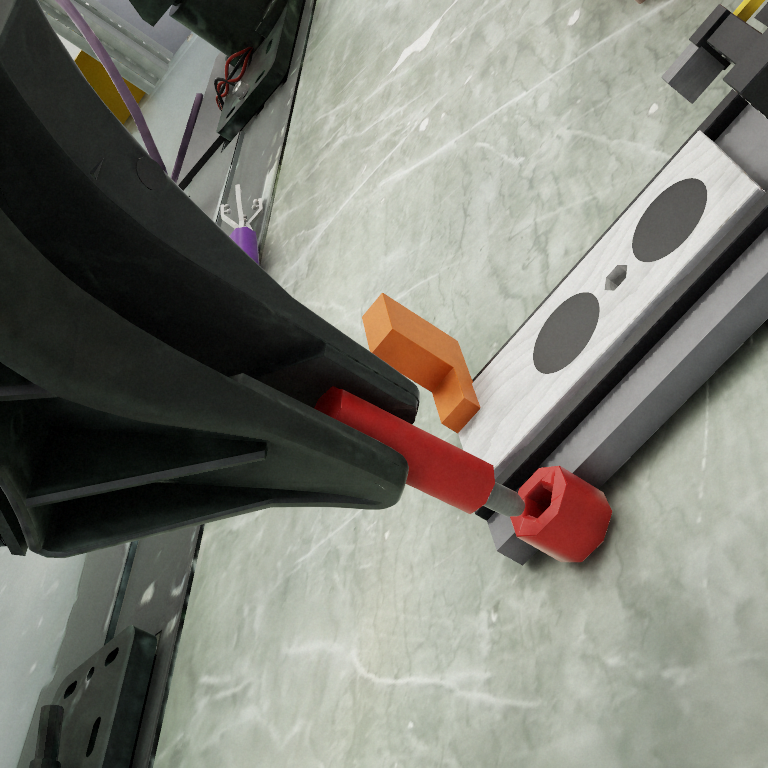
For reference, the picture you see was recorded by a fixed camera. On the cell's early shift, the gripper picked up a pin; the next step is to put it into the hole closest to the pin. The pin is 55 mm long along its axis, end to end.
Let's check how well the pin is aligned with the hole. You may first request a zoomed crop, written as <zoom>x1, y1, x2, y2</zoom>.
<zoom>400, 450, 580, 630</zoom>
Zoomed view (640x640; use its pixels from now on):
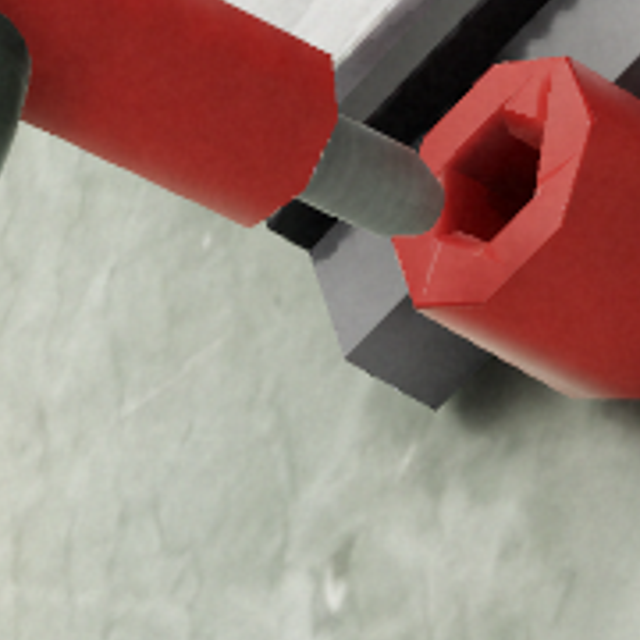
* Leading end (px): (428, 209)
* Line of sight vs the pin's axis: 55 degrees
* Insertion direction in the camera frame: [0.78, 0.47, 0.41]
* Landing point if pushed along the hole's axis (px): (488, 244)
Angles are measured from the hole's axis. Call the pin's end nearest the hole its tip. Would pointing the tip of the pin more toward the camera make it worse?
No
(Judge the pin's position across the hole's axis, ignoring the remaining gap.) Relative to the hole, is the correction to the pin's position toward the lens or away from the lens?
Away from the lens
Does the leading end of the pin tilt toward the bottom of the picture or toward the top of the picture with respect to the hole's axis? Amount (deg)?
3 degrees up
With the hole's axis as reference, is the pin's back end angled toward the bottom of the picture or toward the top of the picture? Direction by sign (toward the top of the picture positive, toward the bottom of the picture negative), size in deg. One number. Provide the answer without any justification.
-3
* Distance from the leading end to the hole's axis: 5 mm
